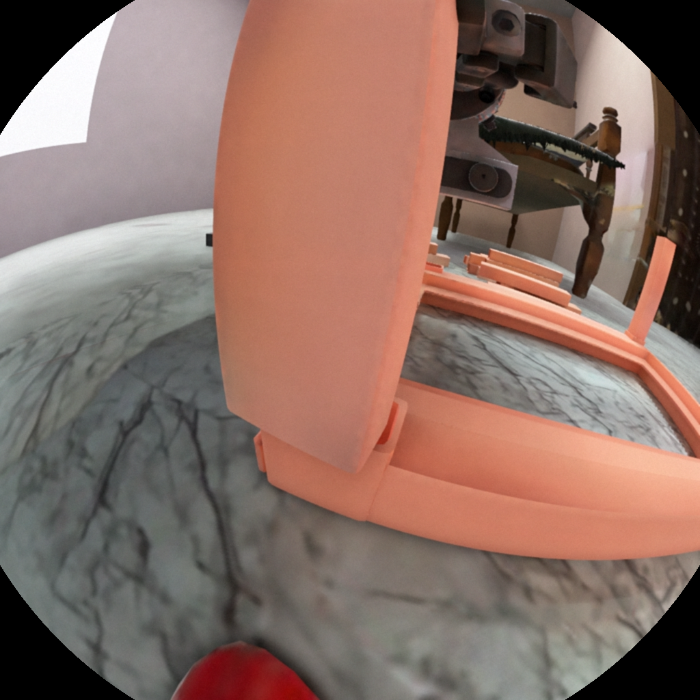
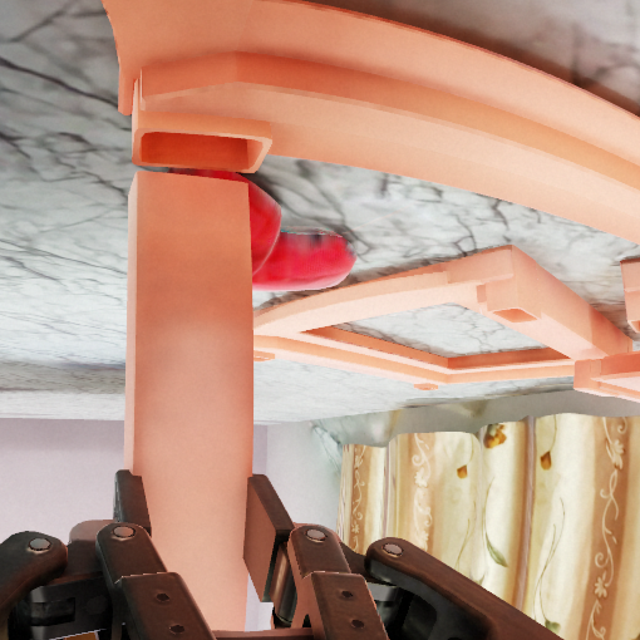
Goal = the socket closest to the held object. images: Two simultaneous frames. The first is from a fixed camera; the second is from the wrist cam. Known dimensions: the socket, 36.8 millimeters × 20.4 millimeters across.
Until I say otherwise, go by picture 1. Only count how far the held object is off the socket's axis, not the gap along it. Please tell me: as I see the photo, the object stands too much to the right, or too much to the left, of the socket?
Too much to the left
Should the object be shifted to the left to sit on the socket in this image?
No
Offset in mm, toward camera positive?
12.9 mm
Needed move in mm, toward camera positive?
-12.9 mm
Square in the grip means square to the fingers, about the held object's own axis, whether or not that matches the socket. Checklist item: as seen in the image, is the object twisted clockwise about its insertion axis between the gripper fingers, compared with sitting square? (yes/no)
Yes
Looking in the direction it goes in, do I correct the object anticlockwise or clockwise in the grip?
anticlockwise
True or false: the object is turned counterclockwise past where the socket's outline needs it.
False
